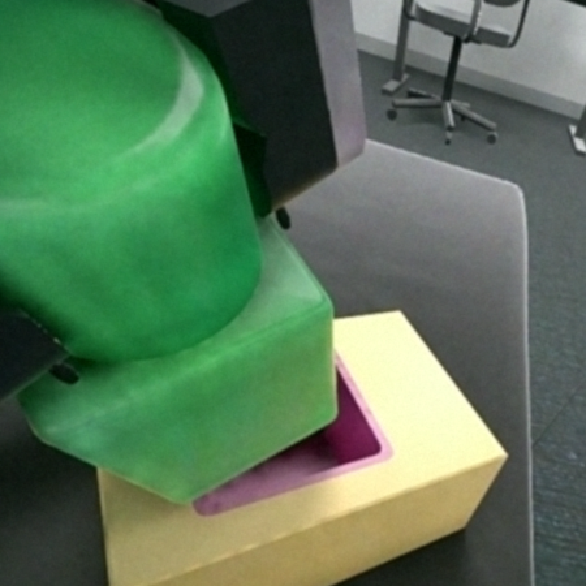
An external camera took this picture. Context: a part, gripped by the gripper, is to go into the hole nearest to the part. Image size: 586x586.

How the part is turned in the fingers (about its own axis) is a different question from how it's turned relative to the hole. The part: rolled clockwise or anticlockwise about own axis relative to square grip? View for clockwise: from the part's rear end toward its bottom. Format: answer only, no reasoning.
clockwise

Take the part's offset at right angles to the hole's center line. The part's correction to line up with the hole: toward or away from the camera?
Away

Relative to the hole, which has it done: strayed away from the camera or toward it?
toward

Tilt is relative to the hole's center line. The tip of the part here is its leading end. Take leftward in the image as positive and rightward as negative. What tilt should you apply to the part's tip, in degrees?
7.9°

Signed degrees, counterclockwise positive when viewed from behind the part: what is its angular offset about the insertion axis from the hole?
+11.0

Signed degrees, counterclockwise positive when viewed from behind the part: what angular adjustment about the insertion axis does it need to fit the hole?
-11.0

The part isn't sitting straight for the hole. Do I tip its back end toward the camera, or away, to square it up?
Away
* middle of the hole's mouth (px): x=278, y=412
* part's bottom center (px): x=224, y=393
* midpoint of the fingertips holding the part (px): x=144, y=258
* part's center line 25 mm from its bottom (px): x=175, y=317
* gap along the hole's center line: 9 mm
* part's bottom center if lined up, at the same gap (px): x=276, y=382
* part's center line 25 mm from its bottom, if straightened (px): x=201, y=272
